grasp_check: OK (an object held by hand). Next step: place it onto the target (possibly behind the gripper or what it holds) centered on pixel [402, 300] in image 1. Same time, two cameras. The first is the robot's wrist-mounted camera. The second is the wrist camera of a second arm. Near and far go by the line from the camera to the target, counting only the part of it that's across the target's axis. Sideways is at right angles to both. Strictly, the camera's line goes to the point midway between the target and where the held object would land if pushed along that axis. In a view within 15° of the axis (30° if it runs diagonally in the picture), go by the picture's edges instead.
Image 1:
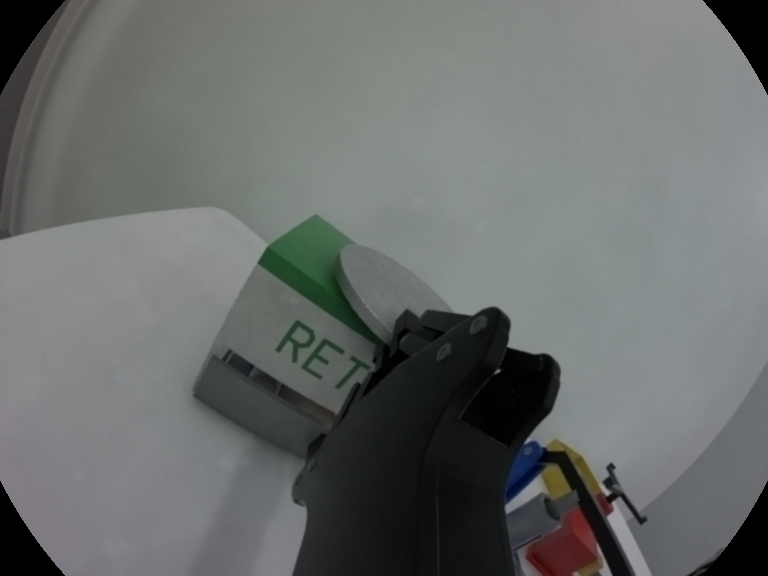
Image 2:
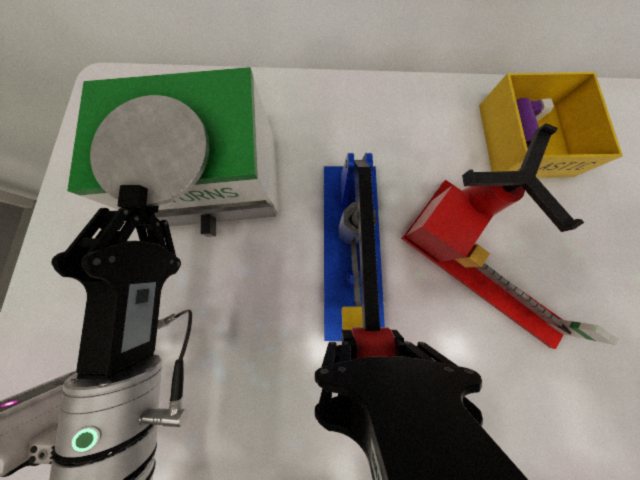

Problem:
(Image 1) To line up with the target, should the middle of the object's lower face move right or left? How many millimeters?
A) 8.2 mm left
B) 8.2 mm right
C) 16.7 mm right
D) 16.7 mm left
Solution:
A
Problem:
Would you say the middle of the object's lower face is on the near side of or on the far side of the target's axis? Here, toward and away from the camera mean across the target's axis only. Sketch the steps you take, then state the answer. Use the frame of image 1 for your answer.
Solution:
Image 1: lower end at [410, 310], target at [402, 300]
Image 2: lower end at [153, 151], target at [164, 124]
Let g be the gap along the axis, d the offset away from image 1's camera, and s the offset to the right in image 1
s ≈ 8.2 mm
In image 1 it looks -1.5 mm out along the axis: 0.97 g + 0.25 d - 0.01 s = -1.5
In image 2 it looks -24.3 mm across the axis (right is positive): 0.87 d + 0.49 s = -24.3
Solving: g = 6.9 mm, d = -32.5 mm
Answer: Near side
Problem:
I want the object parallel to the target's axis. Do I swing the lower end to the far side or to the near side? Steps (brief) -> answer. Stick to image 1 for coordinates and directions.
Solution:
If it were straight, the object would be seen about 75° from end-on
It's seen about 71° from end-on
Its back end leans 75 - 71 = 4° to the near side, so its lower end points to the far side
Answer: Near side
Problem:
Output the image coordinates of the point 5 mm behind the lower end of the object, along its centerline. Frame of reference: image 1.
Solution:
[416, 304]
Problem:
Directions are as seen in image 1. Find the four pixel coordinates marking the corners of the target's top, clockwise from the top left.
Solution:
[266, 245], [315, 213], [463, 324], [512, 411]
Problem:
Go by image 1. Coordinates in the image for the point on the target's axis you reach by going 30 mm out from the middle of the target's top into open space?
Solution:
[431, 267]
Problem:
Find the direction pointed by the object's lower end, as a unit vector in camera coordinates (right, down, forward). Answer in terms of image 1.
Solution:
[-0.61, 0.72, 0.33]
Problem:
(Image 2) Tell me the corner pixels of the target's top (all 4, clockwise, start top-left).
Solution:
[82, 80], [250, 66], [255, 174], [66, 191]
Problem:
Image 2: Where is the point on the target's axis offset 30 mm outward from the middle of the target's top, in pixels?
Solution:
[139, 99]
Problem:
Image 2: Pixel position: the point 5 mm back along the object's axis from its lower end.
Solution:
[148, 148]
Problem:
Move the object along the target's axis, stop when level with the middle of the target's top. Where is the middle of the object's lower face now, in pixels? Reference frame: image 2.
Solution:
[158, 155]
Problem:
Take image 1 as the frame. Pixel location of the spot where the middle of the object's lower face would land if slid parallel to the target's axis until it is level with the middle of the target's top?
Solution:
[403, 319]
